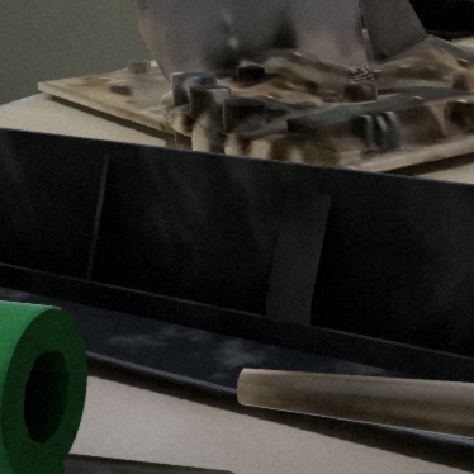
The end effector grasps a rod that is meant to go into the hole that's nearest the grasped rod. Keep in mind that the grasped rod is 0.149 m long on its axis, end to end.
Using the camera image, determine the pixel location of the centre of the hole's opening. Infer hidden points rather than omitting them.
[47, 395]
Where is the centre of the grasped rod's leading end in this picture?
[243, 386]
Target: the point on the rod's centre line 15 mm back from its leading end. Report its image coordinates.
[369, 399]
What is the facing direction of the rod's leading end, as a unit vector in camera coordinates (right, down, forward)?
[-0.93, -0.06, 0.36]
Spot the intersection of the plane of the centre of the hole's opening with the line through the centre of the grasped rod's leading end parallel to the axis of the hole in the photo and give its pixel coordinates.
[46, 362]
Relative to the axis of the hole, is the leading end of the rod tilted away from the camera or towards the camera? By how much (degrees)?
1.9 degrees away
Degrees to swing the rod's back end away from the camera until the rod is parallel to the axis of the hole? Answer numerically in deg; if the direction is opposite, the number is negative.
1.9
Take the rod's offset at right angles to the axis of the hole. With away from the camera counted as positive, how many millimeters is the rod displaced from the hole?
-1.5 mm
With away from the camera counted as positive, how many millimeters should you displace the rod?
1.5 mm
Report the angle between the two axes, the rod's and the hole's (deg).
2.0
